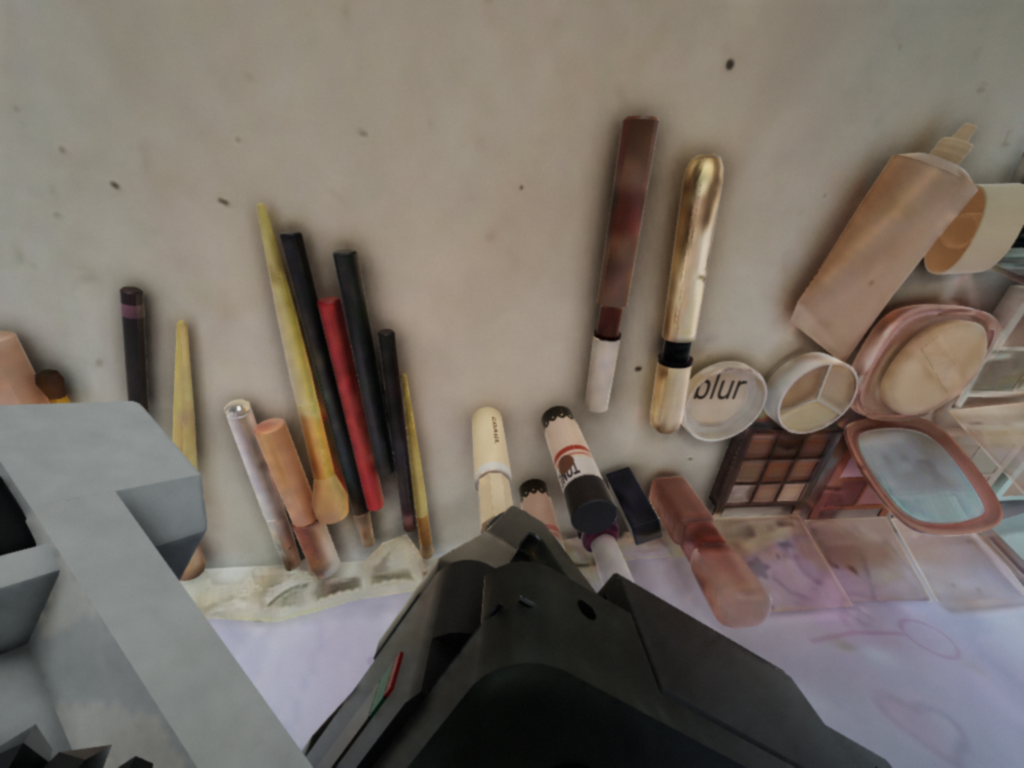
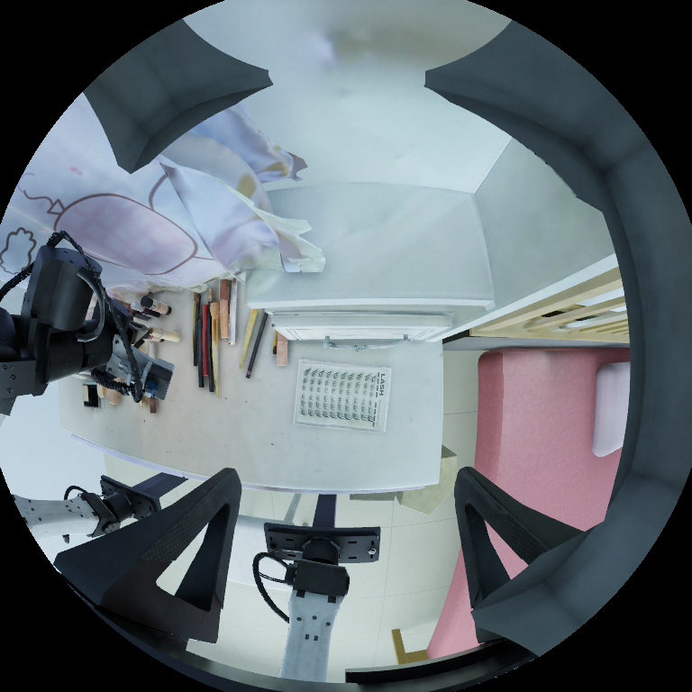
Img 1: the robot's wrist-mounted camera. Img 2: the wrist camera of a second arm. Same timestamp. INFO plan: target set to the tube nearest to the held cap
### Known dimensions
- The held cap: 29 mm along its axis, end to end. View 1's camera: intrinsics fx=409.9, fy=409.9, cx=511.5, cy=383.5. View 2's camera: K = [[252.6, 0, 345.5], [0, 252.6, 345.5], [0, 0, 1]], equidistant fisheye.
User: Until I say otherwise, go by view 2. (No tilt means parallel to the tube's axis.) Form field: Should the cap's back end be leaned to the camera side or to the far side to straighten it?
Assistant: The back end should be leaned 11° to the camera side.
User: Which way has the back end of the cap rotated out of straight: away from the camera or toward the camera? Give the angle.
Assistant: Away from the camera, 11°
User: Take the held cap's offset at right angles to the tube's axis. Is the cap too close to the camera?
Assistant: No.
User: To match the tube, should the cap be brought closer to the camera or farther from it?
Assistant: Closer
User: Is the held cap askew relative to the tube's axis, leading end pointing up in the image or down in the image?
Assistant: Up
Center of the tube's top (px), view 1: [498, 528]
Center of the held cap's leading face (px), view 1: [508, 527]
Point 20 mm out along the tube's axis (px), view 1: [503, 573]
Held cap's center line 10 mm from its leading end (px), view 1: [517, 547]
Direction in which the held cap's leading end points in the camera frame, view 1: [-0.32, -0.42, 0.85]
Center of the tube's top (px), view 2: [150, 330]
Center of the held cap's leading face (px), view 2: [147, 333]
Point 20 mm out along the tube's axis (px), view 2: [142, 328]
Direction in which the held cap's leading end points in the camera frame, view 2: [0.19, 0.07, 0.98]
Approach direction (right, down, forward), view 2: [-0.01, 0.11, 0.99]
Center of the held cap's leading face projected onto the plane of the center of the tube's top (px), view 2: [148, 334]
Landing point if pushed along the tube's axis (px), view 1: [507, 518]
